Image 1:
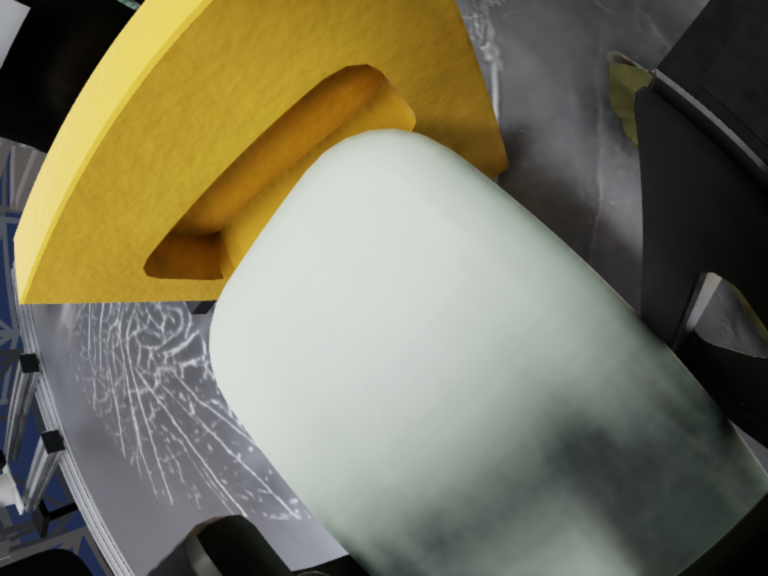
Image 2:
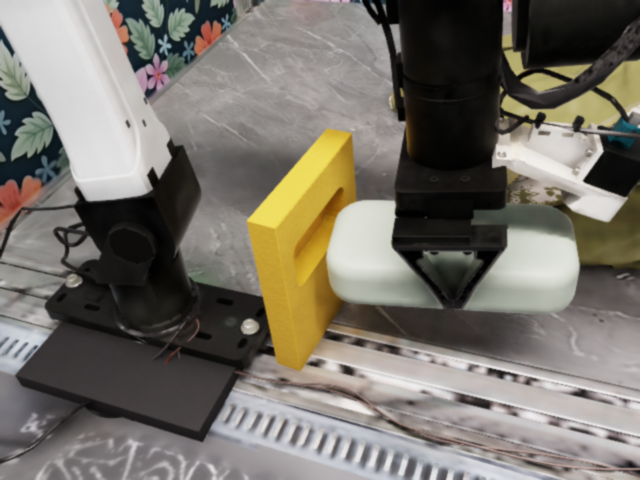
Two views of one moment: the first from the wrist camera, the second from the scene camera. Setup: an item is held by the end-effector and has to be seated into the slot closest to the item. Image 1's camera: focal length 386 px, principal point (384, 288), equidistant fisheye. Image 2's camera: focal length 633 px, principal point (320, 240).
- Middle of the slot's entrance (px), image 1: (273, 195)
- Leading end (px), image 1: (296, 236)
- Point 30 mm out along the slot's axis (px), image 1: (320, 292)
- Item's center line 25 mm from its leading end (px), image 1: (353, 298)
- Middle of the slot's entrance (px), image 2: (321, 235)
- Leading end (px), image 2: (332, 248)
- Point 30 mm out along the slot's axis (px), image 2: (357, 244)
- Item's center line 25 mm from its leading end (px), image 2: (365, 250)
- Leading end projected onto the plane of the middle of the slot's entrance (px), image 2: (320, 245)
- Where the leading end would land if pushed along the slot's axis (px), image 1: (283, 208)
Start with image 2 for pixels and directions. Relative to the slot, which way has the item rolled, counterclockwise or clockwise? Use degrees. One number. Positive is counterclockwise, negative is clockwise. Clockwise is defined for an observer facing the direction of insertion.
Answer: -1
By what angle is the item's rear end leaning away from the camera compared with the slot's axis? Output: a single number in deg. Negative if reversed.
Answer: 10
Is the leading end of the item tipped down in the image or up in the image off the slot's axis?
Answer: Down
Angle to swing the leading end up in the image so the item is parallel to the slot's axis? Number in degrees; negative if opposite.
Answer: 12
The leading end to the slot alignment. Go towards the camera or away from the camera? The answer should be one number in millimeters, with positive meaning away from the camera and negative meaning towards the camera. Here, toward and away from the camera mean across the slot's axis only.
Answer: -4
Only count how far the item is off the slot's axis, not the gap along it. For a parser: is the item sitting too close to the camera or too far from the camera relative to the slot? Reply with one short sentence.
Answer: It is too far from the camera.
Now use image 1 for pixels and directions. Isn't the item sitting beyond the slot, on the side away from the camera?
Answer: Yes
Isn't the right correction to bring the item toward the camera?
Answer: Yes
